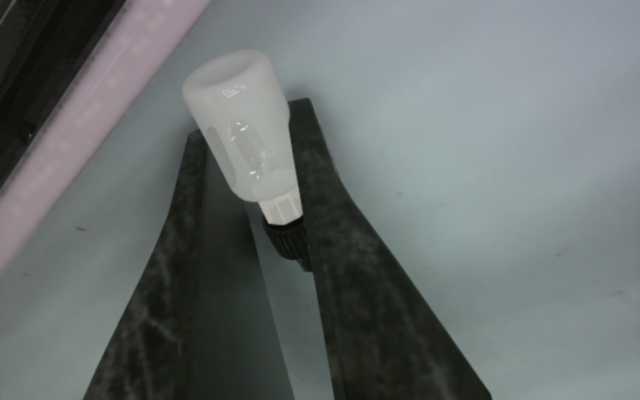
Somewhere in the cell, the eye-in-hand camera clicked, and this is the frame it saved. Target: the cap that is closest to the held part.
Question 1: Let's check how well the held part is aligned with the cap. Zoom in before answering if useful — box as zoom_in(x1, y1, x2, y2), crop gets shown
zoom_in(140, 80, 390, 330)
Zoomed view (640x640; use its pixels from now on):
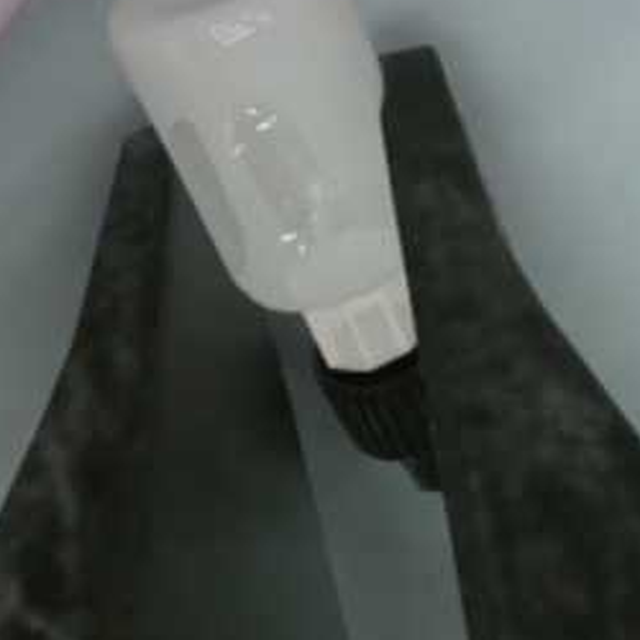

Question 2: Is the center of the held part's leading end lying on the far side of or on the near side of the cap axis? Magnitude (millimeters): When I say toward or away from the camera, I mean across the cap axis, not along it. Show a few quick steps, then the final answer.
Leading end at [373, 331], cap at [377, 340]
Gap along the axis ≈ 6.6 mm
Pushed straight in, it lands at [393, 374]
Its miss has a component of 37.6 px to the near side
Scale that way ≈ 5.98 px/mm
Offset = 37.6 / 5.98 = 6.3 mm
=> near side, 6.3 mm

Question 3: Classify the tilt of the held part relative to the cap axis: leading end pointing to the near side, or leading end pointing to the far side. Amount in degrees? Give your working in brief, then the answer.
Leading end at [373, 331]
30 mm back along its center line: [261, 83]
If it were straight, that would be at [260, 93]
The difference has a component of 9.9 px to the far side
At about 5.29 px/mm, that's 9.9 / 5.29 = 1.9 mm
Its rear end leans asin(1.9 / 30) = 4° that way, so its leading end points to the near side
=> near side, 4°
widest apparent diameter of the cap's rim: 124 px
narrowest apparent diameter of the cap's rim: 79 px
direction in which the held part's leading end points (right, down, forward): [0.29, 0.75, 0.59]
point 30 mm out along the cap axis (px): [274, 122]
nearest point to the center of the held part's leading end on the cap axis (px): [357, 298]
